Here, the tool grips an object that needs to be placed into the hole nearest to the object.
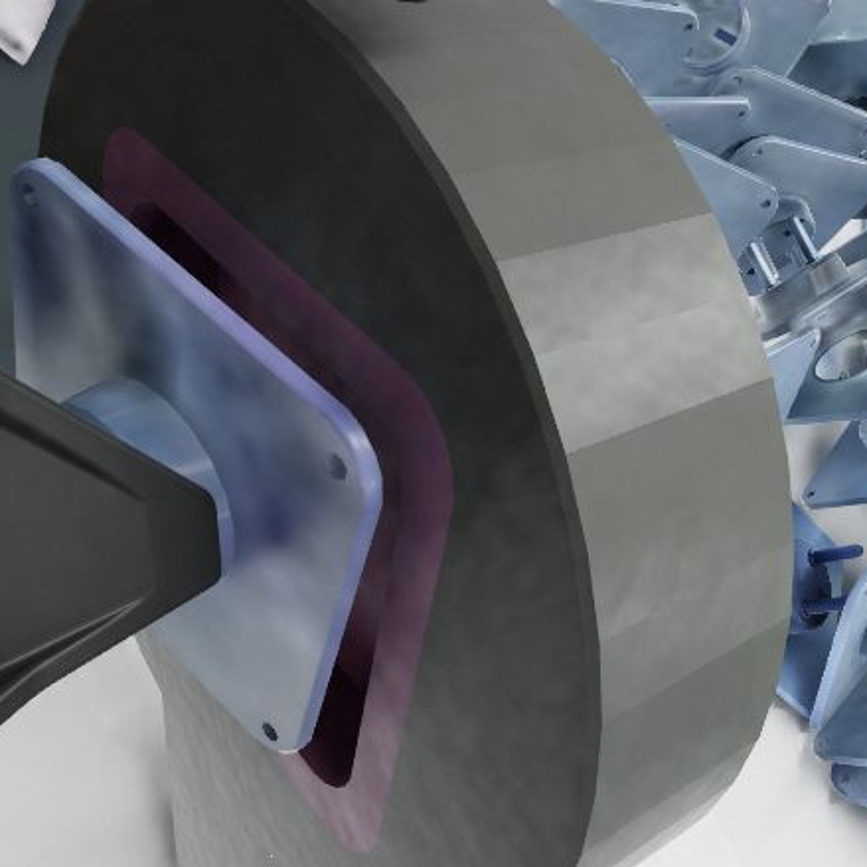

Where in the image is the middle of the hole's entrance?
(237, 501)

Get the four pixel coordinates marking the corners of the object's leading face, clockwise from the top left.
(25, 127), (403, 449), (306, 765), (36, 489)

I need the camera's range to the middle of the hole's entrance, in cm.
16.2 cm

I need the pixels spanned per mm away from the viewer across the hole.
2.9

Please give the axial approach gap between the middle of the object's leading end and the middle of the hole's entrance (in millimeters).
9.8 mm

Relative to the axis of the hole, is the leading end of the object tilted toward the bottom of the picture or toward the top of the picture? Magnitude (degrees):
up, 9°

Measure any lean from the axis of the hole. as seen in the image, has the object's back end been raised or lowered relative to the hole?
it's been lowered.

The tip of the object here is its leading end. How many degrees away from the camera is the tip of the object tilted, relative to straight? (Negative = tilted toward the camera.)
6°

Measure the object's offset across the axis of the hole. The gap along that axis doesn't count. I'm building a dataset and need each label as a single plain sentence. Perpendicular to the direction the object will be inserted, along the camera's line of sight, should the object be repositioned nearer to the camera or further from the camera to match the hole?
It should be repositioned further from the camera.

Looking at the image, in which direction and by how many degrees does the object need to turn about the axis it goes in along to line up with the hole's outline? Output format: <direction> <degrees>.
counterclockwise 8

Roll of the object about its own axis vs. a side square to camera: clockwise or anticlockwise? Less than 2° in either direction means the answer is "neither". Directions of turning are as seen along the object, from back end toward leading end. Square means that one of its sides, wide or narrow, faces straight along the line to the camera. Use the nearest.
anticlockwise

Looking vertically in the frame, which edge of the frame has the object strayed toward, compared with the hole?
The top edge

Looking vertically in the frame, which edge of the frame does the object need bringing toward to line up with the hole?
The bottom edge
